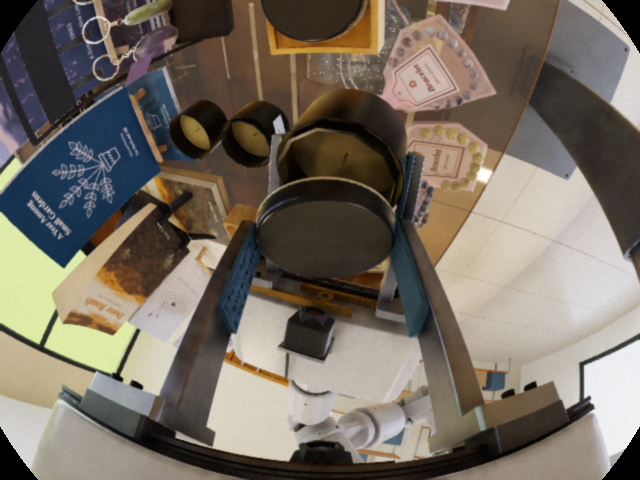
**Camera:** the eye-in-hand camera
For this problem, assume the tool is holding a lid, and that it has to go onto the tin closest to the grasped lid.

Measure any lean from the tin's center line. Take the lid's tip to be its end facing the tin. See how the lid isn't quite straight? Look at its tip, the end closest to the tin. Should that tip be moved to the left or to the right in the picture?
Right
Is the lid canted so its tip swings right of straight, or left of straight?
Left
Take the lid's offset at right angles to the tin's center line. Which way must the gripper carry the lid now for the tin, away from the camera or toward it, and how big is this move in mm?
Toward the camera, 17 mm.
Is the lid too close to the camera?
No.
